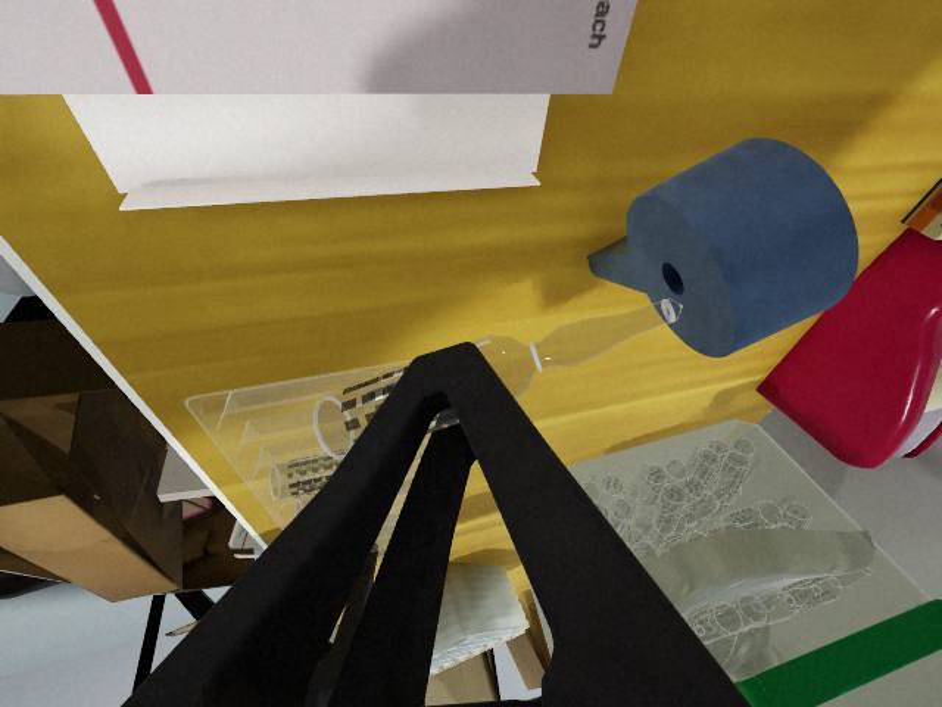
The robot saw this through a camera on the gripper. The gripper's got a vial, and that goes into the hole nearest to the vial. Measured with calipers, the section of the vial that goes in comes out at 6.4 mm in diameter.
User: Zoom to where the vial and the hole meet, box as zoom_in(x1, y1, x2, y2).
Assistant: zoom_in(480, 180, 770, 470)
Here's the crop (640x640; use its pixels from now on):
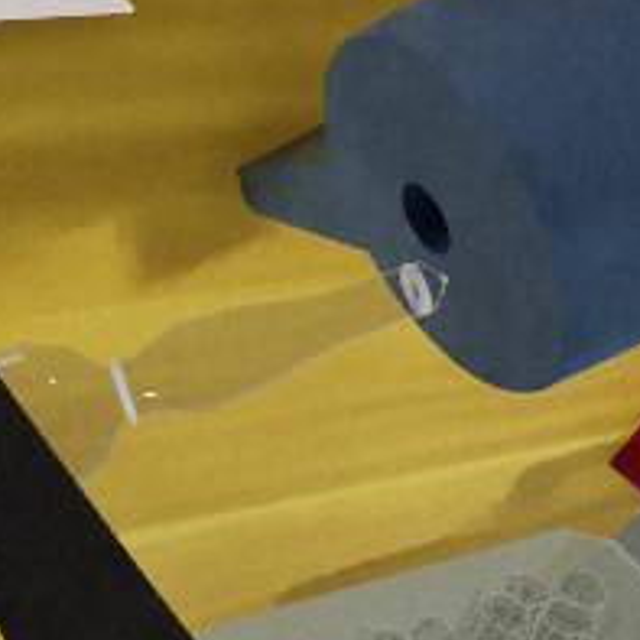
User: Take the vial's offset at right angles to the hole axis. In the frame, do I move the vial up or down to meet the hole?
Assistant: up
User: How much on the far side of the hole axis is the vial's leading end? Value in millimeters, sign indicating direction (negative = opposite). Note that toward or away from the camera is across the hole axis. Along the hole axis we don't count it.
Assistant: -7
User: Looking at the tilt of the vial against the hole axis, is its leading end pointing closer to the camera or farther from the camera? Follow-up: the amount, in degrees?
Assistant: closer, 3°
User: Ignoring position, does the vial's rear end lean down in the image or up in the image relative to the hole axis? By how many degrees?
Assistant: up, 7°
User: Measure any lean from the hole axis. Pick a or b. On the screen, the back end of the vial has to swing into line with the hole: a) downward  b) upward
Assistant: a
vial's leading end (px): x=447, y=278
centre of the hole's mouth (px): x=425, y=219
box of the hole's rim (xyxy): [402, 182, 450, 255]
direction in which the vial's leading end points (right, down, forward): [0.93, -0.33, -0.18]
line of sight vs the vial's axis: 72°
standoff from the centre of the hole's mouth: 3 mm
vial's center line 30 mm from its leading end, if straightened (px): x=157, y=419
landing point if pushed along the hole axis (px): x=482, y=261
